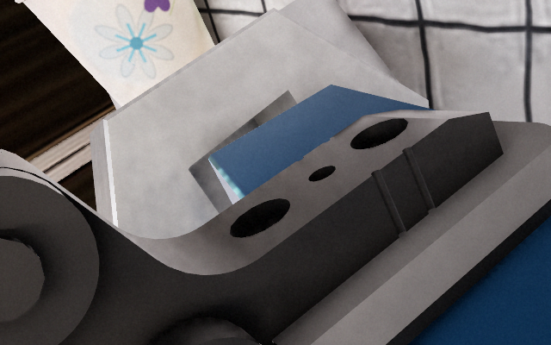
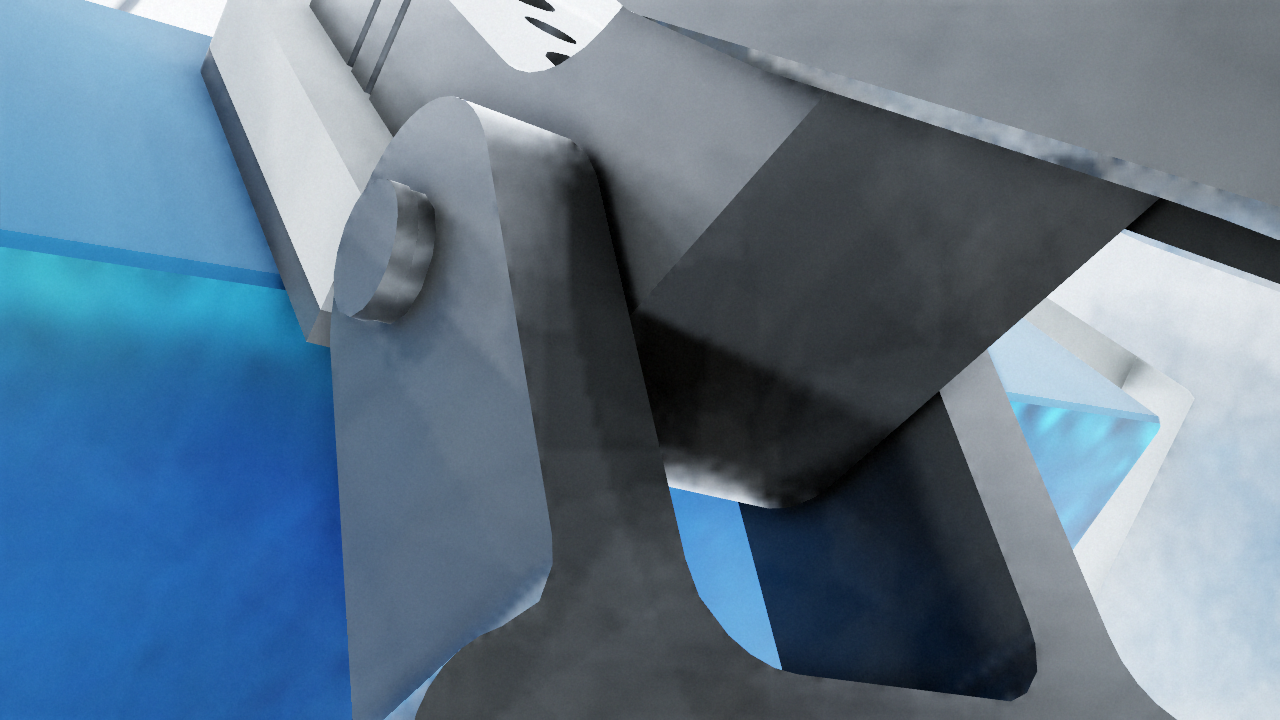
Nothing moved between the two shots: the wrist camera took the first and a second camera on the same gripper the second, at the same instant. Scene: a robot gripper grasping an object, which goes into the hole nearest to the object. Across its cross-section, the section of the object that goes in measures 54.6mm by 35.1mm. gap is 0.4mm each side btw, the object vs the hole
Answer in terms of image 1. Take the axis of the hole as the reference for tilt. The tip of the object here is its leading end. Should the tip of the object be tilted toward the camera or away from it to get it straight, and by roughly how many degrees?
Toward the camera, 5.2°
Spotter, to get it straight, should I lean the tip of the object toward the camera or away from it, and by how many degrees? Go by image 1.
Toward the camera, 5.2°
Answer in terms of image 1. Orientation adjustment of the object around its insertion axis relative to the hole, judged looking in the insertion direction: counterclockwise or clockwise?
counterclockwise
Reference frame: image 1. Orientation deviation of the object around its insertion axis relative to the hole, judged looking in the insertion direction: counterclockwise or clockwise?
clockwise
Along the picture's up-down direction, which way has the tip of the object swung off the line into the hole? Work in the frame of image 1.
Upward
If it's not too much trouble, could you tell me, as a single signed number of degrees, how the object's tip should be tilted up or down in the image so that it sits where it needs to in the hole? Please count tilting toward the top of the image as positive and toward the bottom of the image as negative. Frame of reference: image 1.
-15.7°
